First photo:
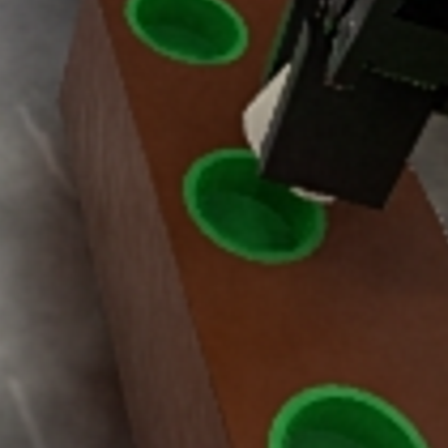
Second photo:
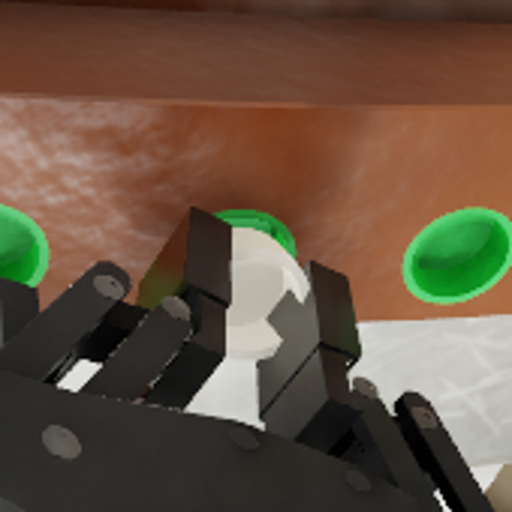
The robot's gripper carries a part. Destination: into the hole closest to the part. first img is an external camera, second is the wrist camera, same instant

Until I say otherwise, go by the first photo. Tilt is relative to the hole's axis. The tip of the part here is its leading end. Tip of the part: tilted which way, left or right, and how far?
17° to the left
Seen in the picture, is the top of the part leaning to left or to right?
right
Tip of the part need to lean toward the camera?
No
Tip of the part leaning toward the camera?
Yes
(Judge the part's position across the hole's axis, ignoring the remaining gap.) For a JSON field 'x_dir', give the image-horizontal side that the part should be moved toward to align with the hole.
left
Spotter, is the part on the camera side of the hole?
No
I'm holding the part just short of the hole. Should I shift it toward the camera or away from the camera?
I should shift it toward the camera.
